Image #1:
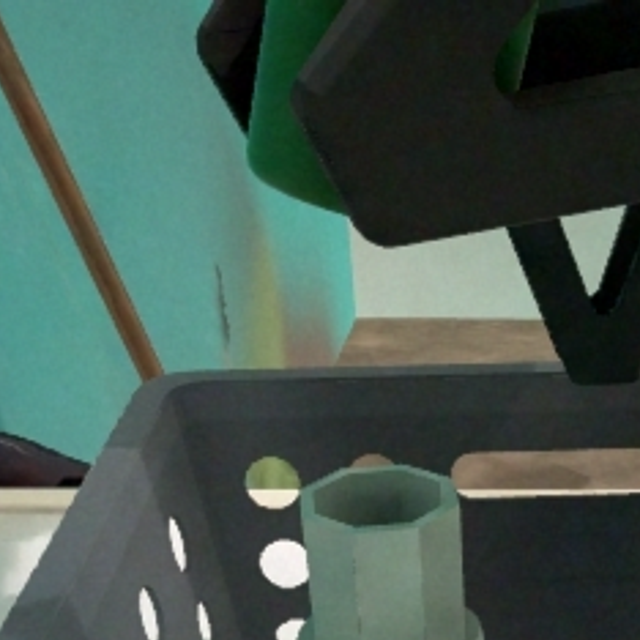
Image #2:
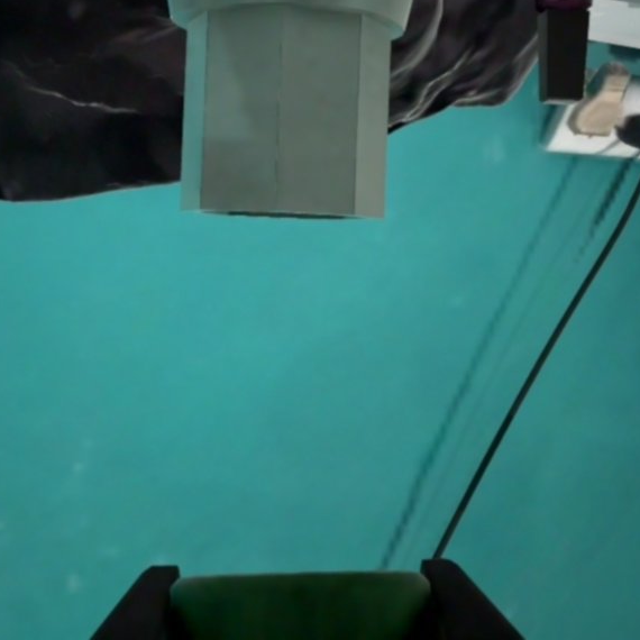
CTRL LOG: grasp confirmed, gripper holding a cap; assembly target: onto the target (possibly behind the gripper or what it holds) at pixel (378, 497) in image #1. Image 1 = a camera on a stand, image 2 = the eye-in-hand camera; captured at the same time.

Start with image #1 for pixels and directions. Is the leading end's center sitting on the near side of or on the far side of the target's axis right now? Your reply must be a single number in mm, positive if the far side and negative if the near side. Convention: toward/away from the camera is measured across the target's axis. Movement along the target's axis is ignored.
-2.6

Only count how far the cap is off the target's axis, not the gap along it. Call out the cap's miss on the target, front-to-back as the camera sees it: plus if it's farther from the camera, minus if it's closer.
-2.6 mm

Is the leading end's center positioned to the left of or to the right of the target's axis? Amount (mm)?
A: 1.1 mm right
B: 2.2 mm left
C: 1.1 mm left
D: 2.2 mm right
A

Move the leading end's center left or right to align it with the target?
Left

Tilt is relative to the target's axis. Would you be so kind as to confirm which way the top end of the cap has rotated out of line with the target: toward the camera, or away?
Away

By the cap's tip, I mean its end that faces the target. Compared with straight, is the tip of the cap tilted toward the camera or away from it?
The tip is tilted 3° toward the camera.

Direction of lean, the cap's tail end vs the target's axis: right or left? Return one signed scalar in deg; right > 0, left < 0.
+15

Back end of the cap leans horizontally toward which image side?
Right
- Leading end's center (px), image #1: (366, 201)
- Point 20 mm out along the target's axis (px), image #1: (364, 313)
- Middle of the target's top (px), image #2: (281, 215)
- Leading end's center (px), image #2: (299, 573)
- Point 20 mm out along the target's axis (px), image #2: (272, 442)
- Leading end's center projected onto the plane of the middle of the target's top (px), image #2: (313, 216)
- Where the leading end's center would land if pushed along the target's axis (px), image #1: (389, 506)
